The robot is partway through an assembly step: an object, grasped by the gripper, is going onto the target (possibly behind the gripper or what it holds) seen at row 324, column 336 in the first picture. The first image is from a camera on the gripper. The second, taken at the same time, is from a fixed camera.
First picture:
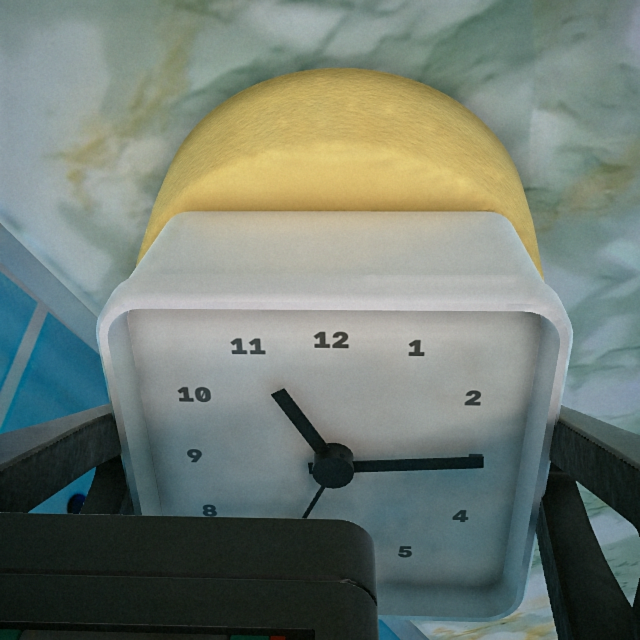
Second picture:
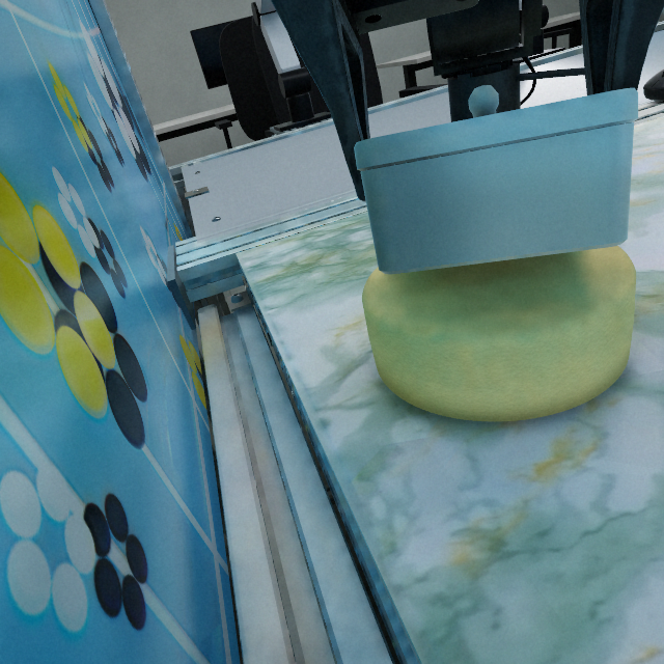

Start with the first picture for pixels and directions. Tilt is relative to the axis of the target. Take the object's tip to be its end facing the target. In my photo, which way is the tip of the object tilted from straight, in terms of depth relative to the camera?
Away from the camera
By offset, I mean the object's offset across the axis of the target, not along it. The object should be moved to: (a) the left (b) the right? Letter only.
a
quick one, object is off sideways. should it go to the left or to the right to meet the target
to the left
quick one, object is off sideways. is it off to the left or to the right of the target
to the right
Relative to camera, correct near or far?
Near
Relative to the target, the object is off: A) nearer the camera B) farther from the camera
B
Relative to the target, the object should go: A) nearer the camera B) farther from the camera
A
